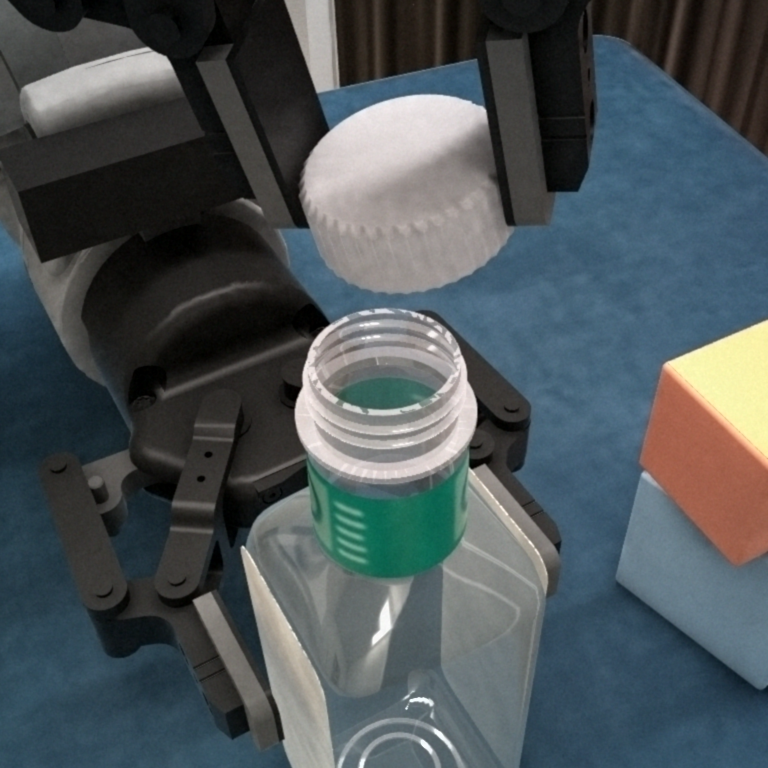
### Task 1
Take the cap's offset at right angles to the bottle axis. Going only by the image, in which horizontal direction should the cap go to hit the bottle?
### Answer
Leftward
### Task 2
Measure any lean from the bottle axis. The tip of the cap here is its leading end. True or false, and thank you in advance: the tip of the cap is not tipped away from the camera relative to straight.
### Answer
False
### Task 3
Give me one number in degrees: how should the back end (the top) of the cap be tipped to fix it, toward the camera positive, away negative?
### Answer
-6°
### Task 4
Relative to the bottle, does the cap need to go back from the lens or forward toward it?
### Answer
Forward toward the lens, 4.5 mm.
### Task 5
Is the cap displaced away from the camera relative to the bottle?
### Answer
Yes
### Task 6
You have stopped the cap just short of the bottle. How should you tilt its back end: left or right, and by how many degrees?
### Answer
Right, 12°
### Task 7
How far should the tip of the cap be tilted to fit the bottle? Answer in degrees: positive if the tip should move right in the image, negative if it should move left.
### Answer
-12°
